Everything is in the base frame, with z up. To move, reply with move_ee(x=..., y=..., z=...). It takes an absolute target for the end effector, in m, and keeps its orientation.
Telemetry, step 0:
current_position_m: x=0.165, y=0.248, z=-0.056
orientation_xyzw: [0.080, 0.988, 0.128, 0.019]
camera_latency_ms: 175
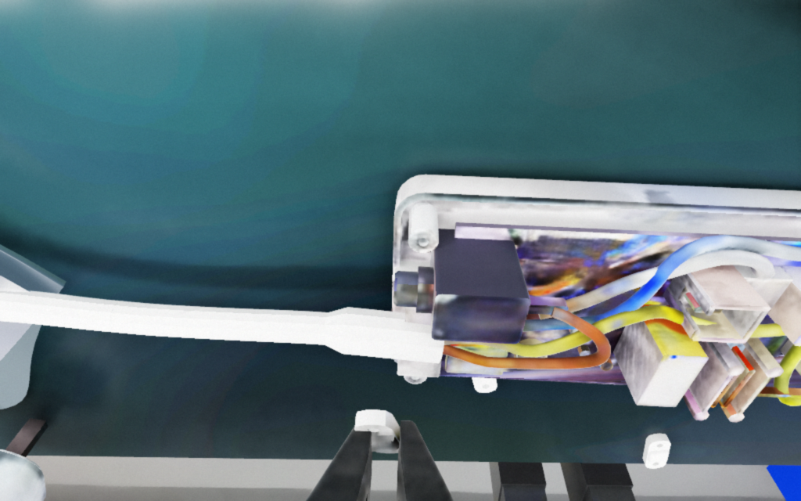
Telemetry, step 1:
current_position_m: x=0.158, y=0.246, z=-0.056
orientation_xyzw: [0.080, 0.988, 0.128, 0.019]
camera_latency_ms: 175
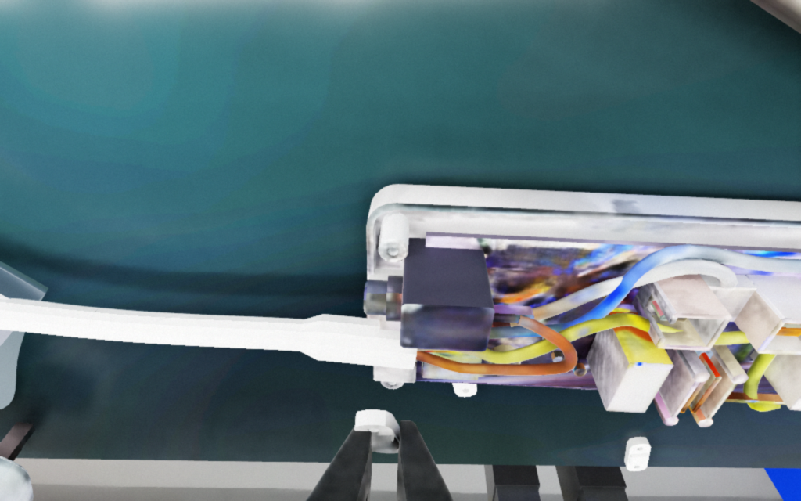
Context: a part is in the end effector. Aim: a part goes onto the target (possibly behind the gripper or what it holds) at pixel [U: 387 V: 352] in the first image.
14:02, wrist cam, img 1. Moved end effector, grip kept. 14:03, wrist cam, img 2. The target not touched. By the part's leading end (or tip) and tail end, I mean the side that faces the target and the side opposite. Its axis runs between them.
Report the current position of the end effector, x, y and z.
x=0.158, y=0.246, z=-0.056

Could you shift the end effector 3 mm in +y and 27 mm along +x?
move_ee(x=0.185, y=0.249, z=-0.056)

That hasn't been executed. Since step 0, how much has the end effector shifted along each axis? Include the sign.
x=-0.007, y=-0.002, z=0.000
